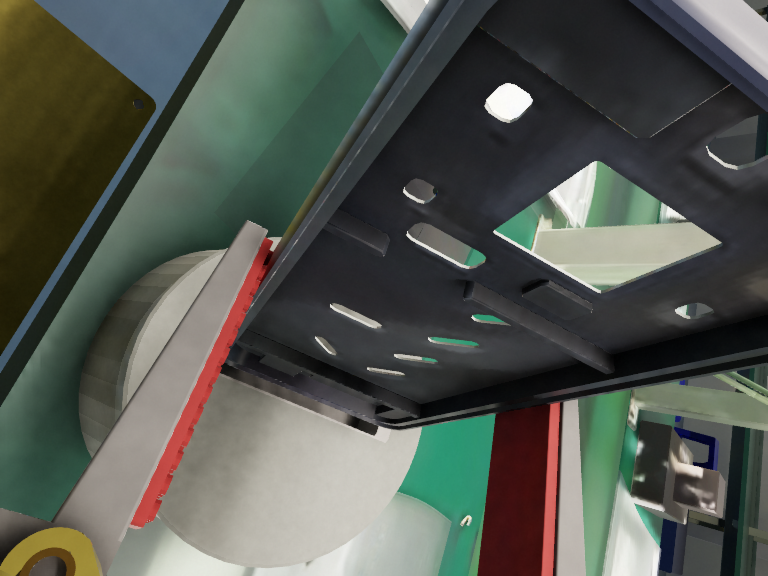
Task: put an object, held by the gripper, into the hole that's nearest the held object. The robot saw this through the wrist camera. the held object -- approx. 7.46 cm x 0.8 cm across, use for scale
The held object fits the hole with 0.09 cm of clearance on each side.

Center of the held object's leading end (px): (310, 387)
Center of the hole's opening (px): (301, 392)
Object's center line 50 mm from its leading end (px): (364, 360)
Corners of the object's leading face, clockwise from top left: (230, 342), (390, 409), (385, 429), (220, 362)
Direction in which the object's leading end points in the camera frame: [-0.43, 0.32, 0.84]
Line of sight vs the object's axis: 19 deg
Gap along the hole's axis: 7.3 mm
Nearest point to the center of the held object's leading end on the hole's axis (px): (309, 392)
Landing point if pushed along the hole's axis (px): (302, 387)
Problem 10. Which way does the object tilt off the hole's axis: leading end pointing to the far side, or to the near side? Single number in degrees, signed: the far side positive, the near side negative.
8
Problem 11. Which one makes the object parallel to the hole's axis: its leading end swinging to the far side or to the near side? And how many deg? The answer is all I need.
Near side, 8 deg
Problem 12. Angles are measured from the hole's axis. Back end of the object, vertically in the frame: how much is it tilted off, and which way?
9°, up
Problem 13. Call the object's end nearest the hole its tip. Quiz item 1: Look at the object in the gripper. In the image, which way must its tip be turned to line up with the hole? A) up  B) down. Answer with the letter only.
A
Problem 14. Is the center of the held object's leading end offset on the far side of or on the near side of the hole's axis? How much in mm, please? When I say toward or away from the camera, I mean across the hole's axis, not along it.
Far side, 0.4 mm
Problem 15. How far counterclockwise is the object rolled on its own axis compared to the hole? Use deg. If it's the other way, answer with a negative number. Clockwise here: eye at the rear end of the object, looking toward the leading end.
-1
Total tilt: 12 deg
